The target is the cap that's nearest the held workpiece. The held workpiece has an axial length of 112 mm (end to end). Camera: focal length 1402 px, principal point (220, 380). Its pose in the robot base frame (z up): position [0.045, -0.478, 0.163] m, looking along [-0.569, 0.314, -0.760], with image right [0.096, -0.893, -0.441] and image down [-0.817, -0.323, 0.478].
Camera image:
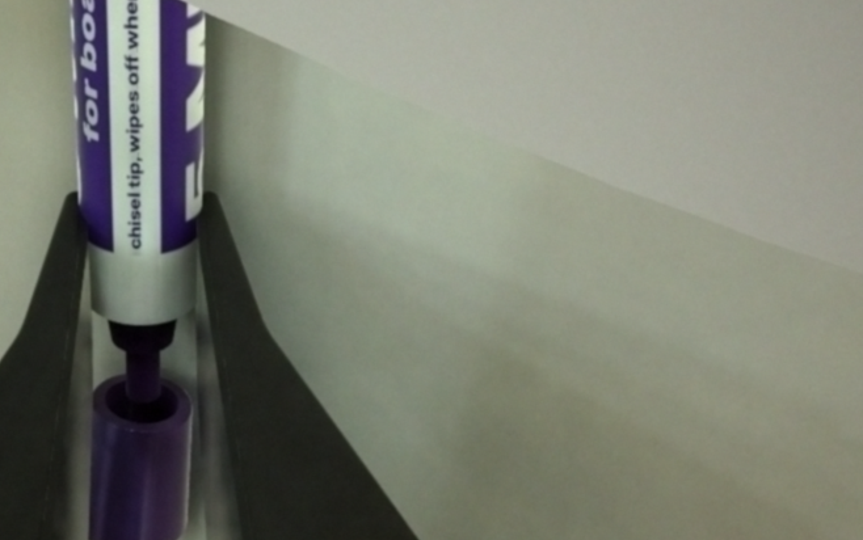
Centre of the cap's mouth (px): (141, 400)
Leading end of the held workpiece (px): (143, 403)
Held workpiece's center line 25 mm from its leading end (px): (141, 258)
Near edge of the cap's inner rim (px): (139, 423)
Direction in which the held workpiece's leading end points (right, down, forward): [-0.02, 0.81, 0.58]
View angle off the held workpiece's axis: 53°
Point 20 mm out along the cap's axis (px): (154, 287)
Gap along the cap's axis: 1 mm
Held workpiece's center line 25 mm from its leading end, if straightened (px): (159, 258)
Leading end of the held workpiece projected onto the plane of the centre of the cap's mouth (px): (142, 410)
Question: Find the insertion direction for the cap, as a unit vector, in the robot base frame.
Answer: [-1.00, 0.02, 0.01]
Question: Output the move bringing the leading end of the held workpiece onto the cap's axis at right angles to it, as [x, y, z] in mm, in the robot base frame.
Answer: [0.0, 1.3, -2.0]
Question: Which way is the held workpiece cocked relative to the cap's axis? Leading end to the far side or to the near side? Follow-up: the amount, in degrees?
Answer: 1° to the far side
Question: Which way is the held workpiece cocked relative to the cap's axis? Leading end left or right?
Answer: Right
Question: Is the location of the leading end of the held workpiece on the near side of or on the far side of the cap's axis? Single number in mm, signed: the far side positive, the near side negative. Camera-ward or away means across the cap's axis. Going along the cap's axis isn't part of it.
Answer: -2
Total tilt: 6°
